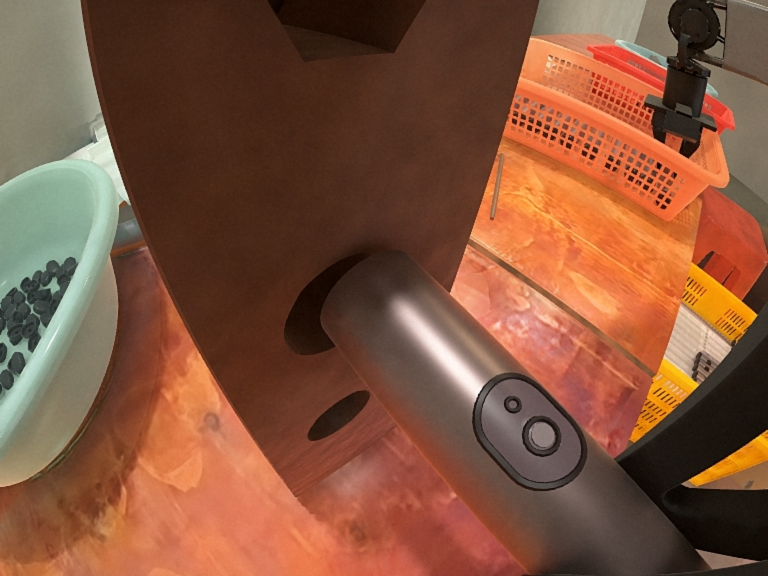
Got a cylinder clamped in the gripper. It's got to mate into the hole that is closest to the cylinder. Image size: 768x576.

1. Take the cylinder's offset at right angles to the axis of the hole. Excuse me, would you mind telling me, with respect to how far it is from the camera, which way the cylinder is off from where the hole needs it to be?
Too near the camera
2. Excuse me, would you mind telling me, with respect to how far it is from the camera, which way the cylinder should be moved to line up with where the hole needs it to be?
Farther from the camera
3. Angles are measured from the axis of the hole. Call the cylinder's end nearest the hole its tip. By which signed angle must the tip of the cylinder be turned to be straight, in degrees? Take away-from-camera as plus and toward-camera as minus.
-2°
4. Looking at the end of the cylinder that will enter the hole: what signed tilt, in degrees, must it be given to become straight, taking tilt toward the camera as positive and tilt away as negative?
2°
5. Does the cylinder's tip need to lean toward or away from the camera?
It needs to lean toward the camera.
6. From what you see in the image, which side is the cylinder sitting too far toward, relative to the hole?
The right
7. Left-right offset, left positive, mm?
-5.9 mm
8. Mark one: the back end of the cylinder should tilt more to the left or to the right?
right
